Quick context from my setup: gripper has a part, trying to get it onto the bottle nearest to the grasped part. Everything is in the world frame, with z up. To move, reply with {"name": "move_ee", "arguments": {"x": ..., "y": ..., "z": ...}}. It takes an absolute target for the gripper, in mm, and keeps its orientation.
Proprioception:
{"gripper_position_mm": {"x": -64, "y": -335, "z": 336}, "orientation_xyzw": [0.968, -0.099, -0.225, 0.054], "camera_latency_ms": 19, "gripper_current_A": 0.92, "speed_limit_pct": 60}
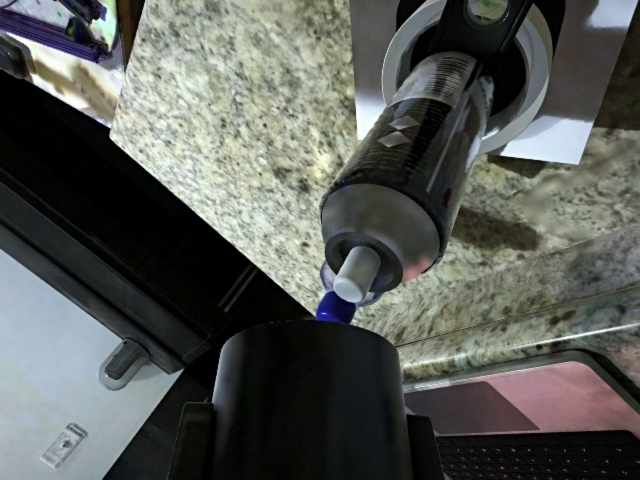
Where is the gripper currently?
{"x": -64, "y": -335, "z": 336}
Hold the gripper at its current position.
{"name": "move_ee", "arguments": {"x": -64, "y": -335, "z": 336}}
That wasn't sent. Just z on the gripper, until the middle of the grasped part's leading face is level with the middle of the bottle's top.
{"name": "move_ee", "arguments": {"x": -64, "y": -335, "z": 308}}
